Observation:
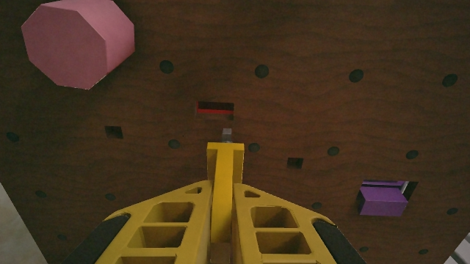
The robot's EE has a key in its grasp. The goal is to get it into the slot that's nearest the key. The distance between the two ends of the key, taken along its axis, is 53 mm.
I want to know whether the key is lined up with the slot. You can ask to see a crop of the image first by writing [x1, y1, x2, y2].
[160, 50, 360, 250]
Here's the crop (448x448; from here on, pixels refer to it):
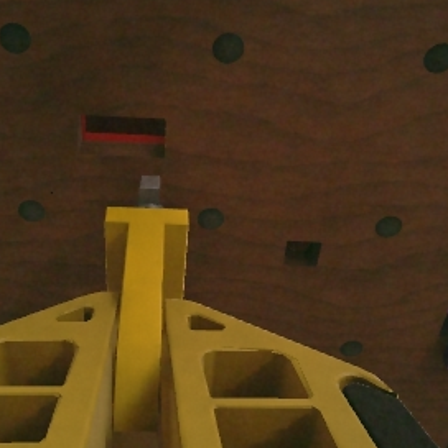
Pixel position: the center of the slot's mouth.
x=121, y=136
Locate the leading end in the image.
x=149, y=206
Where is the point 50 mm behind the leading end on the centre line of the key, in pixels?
x=135, y=436
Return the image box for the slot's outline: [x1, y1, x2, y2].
[76, 115, 166, 156]
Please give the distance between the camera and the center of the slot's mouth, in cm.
12.6 cm
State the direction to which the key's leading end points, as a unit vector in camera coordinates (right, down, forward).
[0.01, -0.60, 0.80]
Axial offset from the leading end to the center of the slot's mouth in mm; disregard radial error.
9.3 mm
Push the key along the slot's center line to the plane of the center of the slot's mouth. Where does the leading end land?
x=151, y=181
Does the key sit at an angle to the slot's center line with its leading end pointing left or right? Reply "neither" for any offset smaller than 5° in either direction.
neither
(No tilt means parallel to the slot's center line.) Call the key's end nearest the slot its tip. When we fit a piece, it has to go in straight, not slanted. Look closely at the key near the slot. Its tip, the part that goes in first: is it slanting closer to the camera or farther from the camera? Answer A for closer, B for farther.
A
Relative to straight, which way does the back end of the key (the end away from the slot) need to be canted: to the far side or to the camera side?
Camera side
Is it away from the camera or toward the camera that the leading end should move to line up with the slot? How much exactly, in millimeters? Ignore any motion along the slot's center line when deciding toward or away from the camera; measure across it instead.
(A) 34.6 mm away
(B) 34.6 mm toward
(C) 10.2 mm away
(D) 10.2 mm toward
D
